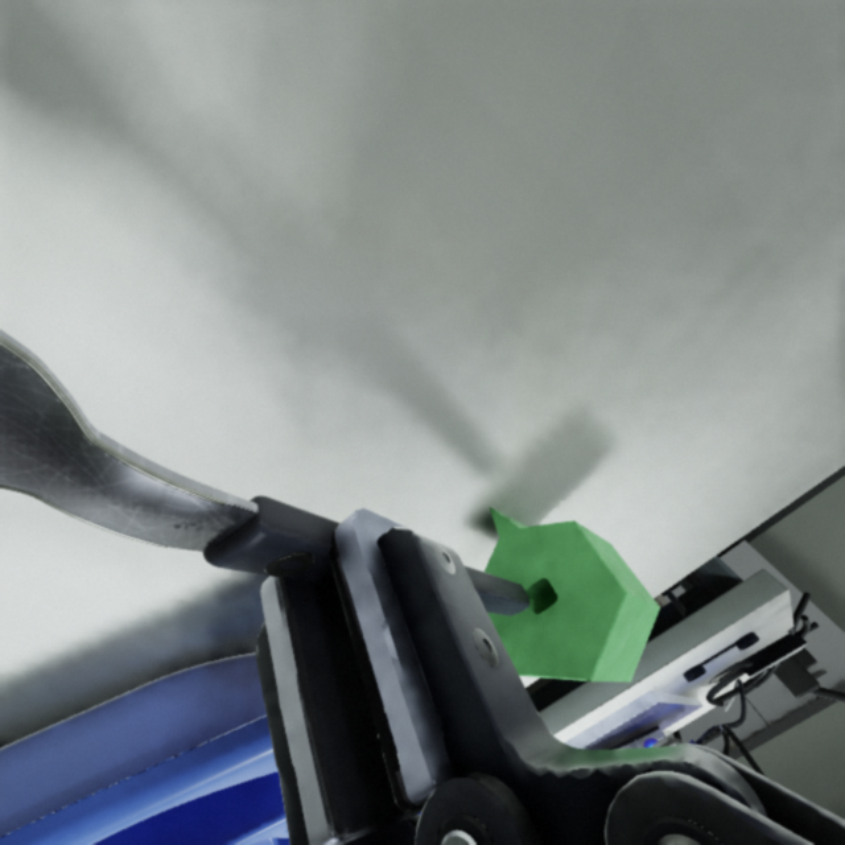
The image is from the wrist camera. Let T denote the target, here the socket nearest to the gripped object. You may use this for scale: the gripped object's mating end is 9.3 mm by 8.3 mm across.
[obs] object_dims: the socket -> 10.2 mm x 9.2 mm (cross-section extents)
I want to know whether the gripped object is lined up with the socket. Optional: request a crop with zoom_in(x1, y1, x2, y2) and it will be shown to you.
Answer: zoom_in(450, 550, 590, 690)
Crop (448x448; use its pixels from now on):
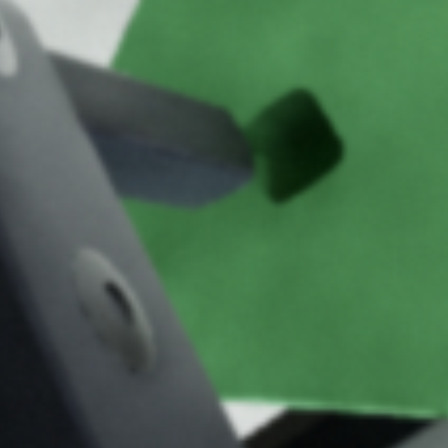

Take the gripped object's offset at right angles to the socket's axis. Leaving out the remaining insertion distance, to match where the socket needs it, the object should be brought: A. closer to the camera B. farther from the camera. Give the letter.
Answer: A

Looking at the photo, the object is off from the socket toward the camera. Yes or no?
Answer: No

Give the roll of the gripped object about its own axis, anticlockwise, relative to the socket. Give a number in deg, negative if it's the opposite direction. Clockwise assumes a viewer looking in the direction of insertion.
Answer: -6

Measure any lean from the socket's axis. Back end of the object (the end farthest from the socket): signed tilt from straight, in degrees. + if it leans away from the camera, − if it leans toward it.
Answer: -7°

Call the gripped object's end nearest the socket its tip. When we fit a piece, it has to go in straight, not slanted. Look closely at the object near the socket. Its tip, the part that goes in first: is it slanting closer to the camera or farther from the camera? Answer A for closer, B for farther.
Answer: B

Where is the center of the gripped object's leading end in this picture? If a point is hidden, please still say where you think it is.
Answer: [214, 160]

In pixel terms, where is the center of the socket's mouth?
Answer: [289, 144]

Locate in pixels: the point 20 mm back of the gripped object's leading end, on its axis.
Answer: [137, 139]

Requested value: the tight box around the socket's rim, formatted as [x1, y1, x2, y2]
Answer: [239, 88, 344, 202]

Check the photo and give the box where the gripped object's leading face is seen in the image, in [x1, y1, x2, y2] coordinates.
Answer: [170, 114, 259, 207]

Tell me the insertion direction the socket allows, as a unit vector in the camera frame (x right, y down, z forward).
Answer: [0.62, 0.40, 0.68]

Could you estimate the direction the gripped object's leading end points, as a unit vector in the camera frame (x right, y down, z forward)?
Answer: [0.52, 0.40, 0.75]

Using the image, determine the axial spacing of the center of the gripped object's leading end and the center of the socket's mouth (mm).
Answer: 7 mm

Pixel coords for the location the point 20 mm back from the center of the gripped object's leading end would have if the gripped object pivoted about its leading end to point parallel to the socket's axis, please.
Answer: [113, 133]

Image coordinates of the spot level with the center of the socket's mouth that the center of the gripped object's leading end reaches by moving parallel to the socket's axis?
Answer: [247, 169]
